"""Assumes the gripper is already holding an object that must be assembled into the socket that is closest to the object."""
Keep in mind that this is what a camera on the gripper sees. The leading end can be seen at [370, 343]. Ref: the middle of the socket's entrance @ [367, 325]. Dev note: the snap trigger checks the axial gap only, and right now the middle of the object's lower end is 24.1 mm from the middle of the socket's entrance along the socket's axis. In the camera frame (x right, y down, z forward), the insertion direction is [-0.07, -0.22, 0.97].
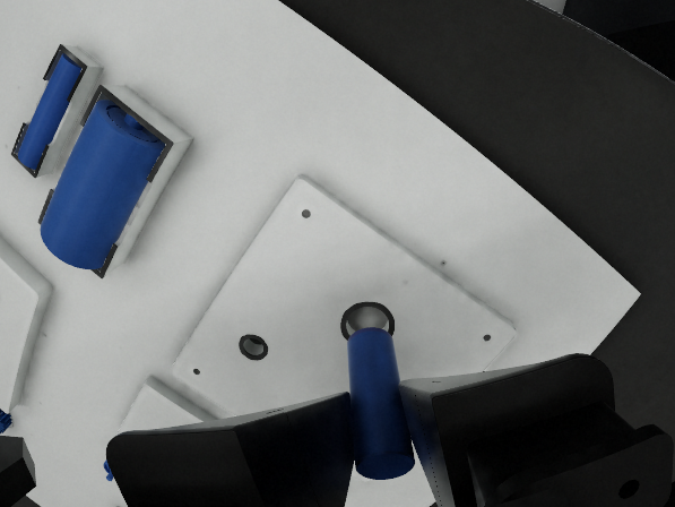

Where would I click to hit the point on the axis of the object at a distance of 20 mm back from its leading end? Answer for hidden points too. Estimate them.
[375, 386]

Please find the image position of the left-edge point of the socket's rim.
[346, 326]

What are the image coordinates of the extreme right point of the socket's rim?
[389, 325]

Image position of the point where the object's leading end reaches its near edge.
[369, 326]

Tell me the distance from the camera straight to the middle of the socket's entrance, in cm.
18.1 cm

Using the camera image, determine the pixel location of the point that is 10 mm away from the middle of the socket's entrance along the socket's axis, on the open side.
[368, 338]

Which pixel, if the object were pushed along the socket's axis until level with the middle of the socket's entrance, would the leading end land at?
[369, 312]

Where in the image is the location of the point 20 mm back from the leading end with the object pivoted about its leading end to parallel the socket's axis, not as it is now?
[371, 375]

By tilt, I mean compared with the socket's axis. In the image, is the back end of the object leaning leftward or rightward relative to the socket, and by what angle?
Rightward, 3°

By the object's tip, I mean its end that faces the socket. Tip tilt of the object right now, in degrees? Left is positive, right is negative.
+3°

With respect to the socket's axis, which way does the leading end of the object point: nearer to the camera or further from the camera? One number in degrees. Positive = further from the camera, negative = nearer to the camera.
-14

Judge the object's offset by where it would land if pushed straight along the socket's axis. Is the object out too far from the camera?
No

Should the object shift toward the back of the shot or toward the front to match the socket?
Toward the back

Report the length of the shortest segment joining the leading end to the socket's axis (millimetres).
6.2
